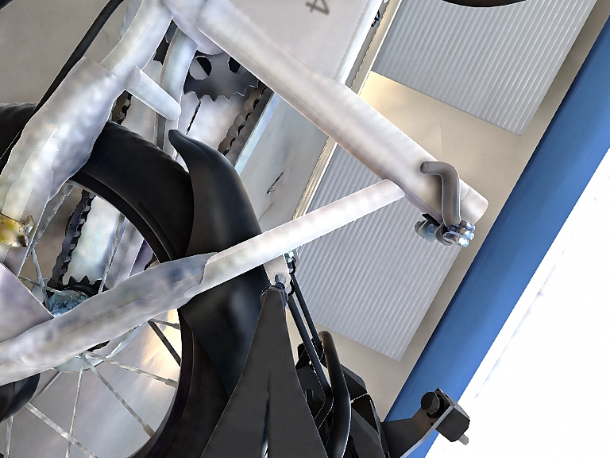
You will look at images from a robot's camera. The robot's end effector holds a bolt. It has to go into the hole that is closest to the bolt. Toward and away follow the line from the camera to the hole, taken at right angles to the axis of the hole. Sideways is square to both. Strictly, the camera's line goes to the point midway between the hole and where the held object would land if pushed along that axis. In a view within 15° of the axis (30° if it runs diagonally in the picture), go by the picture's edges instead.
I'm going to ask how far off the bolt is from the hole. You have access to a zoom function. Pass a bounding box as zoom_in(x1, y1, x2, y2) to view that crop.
zoom_in(230, 230, 330, 330)
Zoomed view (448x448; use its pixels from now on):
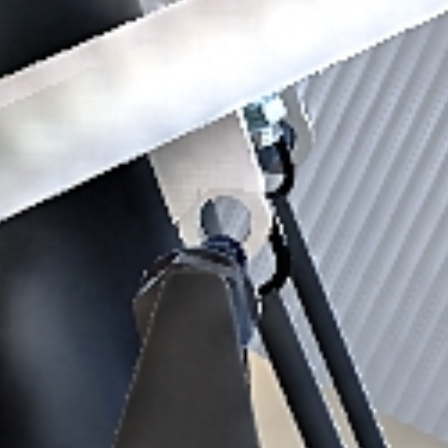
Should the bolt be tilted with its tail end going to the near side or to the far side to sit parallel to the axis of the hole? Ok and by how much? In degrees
Unclear from this view: somewhere between 6.0° to the near side and 25.0° to the far side. I'd look again from closer, or from another side.
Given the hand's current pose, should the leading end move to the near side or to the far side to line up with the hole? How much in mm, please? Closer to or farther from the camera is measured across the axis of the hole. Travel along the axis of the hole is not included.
far side, 4 mm
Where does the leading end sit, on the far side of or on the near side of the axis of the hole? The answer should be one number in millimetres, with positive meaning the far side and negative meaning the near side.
-4
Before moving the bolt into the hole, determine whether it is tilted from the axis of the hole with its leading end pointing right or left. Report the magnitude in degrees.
Can't tell exactly from this view: probably between 21.0° left and 9.0° right. A closer look or another angle would help.
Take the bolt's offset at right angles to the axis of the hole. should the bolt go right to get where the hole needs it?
no
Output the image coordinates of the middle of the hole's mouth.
(223, 222)
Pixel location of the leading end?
(221, 260)
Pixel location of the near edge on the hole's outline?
(235, 198)
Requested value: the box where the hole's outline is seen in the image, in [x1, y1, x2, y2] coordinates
[196, 196, 250, 249]
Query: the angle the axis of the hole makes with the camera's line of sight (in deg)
15.9°
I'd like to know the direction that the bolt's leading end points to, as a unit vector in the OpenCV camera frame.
[0.04, -0.05, 1.00]
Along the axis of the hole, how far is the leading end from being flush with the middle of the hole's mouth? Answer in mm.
27 mm
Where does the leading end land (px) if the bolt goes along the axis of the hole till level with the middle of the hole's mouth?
(248, 203)
